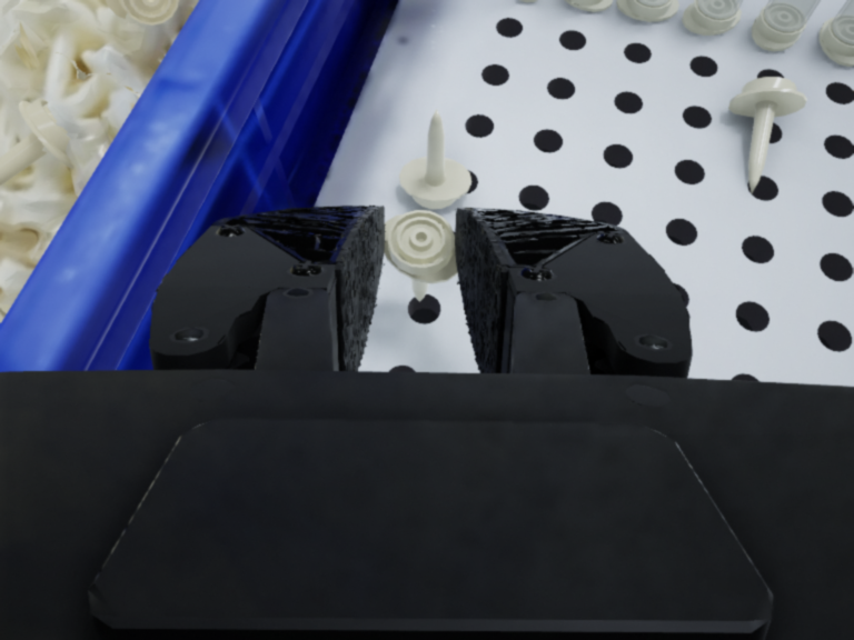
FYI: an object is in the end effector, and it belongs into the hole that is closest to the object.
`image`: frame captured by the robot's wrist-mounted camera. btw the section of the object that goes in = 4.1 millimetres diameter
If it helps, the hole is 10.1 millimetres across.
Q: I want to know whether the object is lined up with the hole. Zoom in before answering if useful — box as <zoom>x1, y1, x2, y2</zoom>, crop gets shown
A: <zoom>340, 260, 460, 380</zoom>
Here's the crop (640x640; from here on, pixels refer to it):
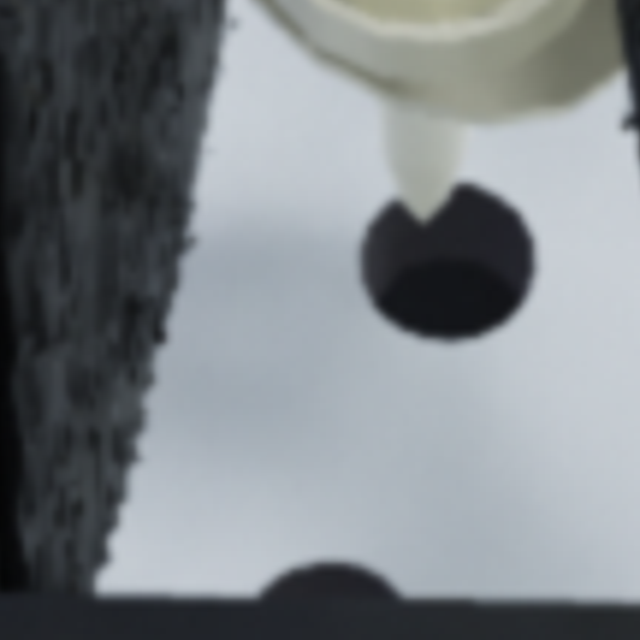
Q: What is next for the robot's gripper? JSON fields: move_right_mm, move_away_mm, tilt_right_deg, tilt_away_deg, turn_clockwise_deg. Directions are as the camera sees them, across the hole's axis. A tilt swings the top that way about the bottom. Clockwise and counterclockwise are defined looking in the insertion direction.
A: {"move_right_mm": 1.5, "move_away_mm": -1.6, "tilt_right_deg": -1, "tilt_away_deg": 0, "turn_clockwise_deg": 0}
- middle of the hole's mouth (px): (448, 260)
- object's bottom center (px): (422, 223)
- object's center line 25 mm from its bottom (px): (427, 15)
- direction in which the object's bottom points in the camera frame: [-0.02, 0.40, 0.92]
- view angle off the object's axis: 25.1°
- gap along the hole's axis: 2 mm
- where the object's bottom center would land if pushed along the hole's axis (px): (422, 235)
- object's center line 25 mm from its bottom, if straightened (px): (417, 17)
